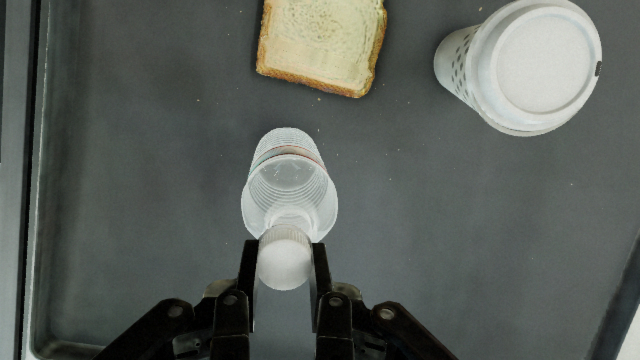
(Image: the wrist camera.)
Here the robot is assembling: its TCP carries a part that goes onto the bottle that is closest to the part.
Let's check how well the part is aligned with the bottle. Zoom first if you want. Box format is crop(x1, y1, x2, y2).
crop(240, 190, 340, 290)
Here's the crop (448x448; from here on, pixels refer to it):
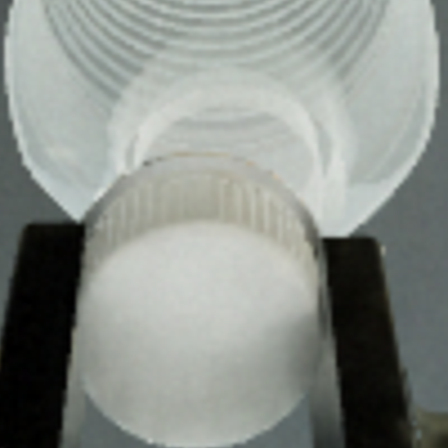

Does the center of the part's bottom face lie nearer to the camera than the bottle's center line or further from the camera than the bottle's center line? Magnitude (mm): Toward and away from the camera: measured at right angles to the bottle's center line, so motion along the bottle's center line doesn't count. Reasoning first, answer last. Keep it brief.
Leading end at (197, 267), bottle at (228, 196)
Gap along the axis ≈ 14.6 mm
Pushed straight on, it lands at (198, 213)
Its miss has a component of 16.5 px further from the camera
Scale that way ≈ 8.12 px/mm
Offset = 16.5 / 8.12 = 2.0 mm
=> further, 2.0 mm

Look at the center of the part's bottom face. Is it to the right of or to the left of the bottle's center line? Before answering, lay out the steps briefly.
Leading end at (197, 267), bottle at (228, 196)
Gap along the axis ≈ 14.6 mm
Pushed straight on, it lands at (198, 213)
Its miss has a component of 30.0 px to the left
Scale that way ≈ 8.76 px/mm
Offset = 30.0 / 8.76 = 3.4 mm
=> left
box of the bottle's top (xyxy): [130, 104, 324, 284]
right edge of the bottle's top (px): (325, 194)
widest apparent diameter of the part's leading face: 256 px
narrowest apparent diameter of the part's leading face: 230 px
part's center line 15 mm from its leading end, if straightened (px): (197, 331)
